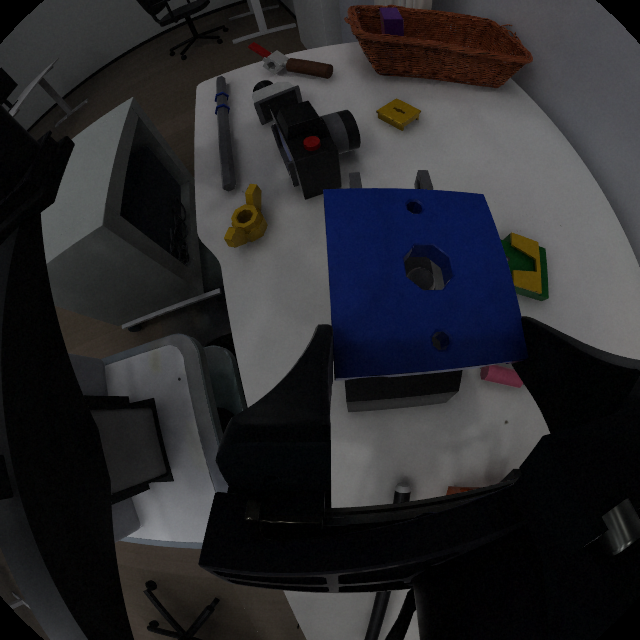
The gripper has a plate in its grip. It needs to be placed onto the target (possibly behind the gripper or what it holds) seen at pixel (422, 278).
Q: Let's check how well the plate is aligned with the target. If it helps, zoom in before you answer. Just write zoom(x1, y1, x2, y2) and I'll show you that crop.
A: zoom(300, 170, 570, 440)
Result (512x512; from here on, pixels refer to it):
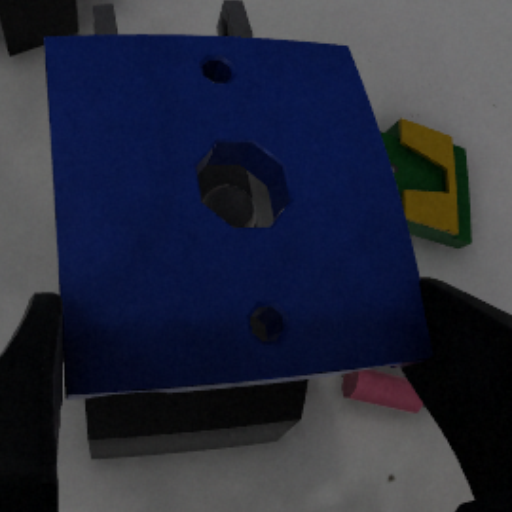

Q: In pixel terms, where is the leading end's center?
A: [230, 204]

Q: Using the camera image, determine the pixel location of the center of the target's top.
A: [232, 206]

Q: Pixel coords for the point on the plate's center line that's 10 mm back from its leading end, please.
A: [241, 186]

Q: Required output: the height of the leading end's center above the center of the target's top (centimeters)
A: 1.12 cm

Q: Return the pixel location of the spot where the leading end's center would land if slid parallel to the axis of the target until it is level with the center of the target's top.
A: [221, 218]

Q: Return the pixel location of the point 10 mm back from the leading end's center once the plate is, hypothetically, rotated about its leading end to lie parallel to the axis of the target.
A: [239, 189]

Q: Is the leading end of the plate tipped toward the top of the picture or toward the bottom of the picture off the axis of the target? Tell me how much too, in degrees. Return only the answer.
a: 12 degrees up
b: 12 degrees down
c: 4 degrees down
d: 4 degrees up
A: c

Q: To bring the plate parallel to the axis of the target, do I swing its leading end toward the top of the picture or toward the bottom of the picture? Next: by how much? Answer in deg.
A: up, 4 degrees

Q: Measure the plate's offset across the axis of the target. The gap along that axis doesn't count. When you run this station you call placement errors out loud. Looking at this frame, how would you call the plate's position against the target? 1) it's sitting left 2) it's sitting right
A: 1

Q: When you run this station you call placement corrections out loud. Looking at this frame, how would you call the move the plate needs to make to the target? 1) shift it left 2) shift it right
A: 2

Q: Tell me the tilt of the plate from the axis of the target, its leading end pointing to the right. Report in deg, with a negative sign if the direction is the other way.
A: -4

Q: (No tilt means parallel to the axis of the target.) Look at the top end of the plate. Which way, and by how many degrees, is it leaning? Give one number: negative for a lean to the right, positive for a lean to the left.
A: -4°

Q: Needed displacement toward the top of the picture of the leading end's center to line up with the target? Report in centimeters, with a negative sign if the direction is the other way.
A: +0.36

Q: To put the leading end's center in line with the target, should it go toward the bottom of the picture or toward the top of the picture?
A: up
